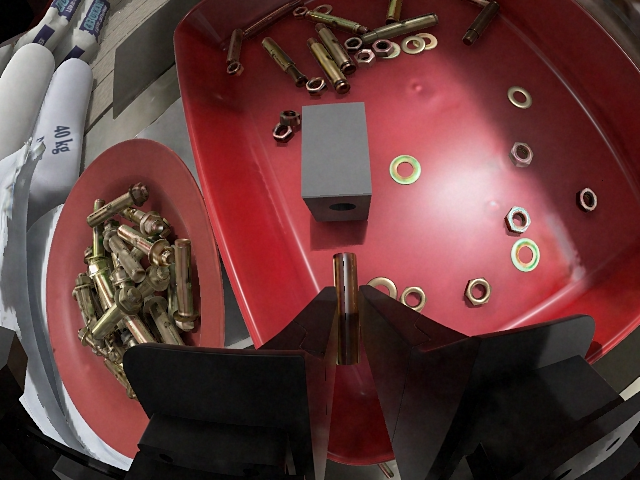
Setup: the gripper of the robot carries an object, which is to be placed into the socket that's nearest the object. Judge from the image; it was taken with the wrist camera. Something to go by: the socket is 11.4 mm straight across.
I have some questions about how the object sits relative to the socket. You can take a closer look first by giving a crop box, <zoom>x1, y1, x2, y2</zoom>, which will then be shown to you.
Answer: <zoom>250, 150, 470, 370</zoom>
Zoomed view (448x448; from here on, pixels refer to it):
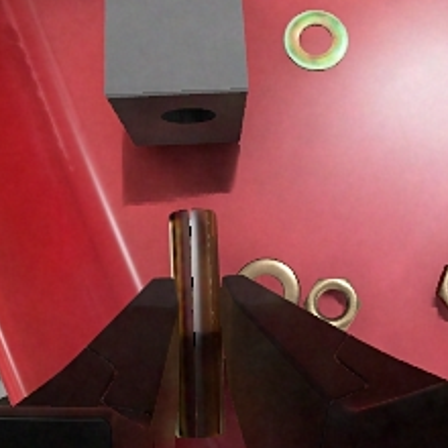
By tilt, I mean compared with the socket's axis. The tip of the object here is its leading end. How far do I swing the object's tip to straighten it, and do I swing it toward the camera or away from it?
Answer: 7°, toward the camera
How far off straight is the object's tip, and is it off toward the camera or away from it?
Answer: 7°, away from the camera
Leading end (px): [192, 213]
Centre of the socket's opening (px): [188, 116]
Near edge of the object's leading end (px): [192, 208]
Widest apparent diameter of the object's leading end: 48 px
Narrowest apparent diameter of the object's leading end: 11 px
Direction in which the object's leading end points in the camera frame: [-0.02, -0.96, 0.28]
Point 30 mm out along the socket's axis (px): [192, 264]
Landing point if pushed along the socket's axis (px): [189, 113]
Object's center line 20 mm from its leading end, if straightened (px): [194, 317]
